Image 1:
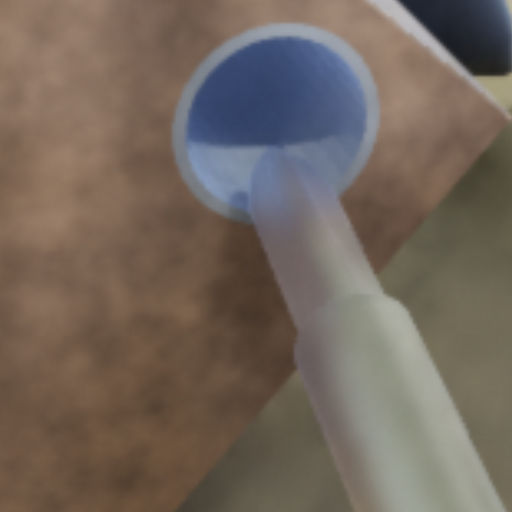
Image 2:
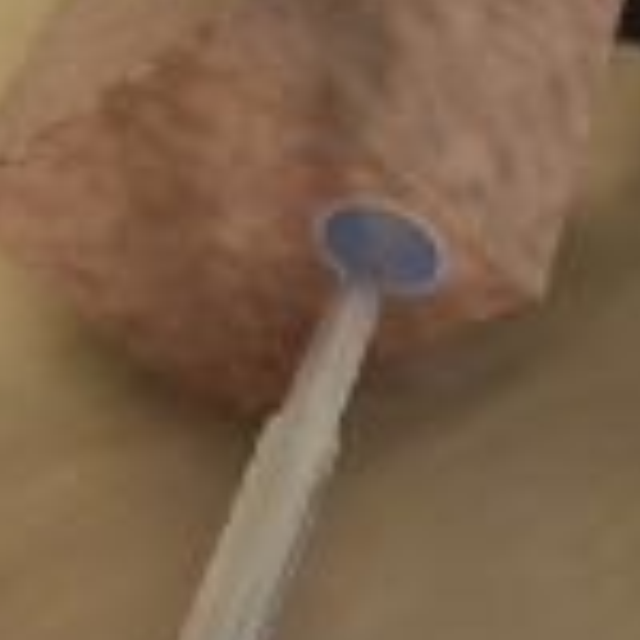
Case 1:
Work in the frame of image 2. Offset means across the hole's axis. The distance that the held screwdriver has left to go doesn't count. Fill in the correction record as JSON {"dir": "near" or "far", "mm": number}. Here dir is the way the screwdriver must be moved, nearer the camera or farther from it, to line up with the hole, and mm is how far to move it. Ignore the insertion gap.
{"dir": "near", "mm": 1.7}
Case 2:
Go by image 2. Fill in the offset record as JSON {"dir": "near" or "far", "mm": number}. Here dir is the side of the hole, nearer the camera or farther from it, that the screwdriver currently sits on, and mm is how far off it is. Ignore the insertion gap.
{"dir": "far", "mm": 1.7}
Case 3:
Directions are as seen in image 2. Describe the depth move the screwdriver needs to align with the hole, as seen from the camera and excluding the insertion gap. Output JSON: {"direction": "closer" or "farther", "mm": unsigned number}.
{"direction": "closer", "mm": 1.7}
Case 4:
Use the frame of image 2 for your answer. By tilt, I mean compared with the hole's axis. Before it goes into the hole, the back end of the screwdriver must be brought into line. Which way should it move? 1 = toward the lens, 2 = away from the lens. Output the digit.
1
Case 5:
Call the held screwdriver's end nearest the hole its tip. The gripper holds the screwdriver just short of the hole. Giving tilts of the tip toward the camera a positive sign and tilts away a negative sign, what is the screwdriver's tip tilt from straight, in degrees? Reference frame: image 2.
+9°
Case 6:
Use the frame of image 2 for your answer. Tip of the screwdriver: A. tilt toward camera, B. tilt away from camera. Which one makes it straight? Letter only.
B
